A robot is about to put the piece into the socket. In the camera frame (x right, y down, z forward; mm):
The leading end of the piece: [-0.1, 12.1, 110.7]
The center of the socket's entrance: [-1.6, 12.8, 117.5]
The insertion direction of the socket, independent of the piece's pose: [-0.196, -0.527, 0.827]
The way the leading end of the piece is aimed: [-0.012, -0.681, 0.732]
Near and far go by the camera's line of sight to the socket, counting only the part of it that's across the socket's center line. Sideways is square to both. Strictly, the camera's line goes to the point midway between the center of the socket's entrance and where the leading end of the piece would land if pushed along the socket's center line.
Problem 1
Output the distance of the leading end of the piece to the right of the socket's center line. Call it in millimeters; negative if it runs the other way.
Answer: 1.4
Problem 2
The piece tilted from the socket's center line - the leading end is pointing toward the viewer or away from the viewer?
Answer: Toward
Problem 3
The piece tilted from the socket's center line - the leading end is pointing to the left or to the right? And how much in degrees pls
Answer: 13° right
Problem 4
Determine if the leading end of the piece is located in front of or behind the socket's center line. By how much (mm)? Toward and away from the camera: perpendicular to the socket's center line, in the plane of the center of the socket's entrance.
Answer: 4.1 mm in front
